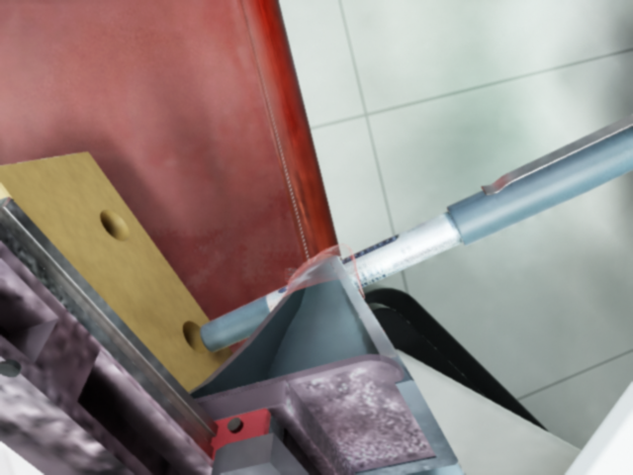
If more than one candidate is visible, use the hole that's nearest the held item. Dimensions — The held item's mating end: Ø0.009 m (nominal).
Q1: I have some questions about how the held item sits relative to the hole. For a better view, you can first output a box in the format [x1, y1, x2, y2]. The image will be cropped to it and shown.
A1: [160, 280, 270, 390]
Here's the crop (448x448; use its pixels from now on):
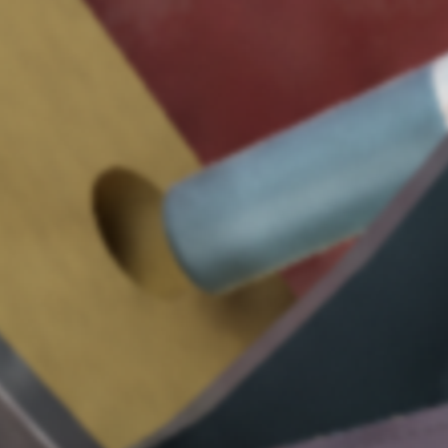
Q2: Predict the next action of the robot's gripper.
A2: Swing the held item's back end 8° up in the image and 7° towards the camera, pivoting on its leading end. Shift the held item 0.0023 m up in the image and 0.0033 m away from the camera. Then push it straight in.
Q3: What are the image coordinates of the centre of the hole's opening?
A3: (145, 233)
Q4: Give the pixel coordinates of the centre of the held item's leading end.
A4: (189, 242)
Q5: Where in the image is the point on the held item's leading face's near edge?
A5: (168, 257)
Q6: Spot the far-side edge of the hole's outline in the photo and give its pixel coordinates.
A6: (177, 212)
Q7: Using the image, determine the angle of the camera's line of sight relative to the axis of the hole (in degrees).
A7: 59°
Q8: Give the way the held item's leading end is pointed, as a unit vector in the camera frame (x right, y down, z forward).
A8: [-0.89, 0.42, 0.17]
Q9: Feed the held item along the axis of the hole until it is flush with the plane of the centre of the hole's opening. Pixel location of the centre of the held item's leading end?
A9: (142, 272)
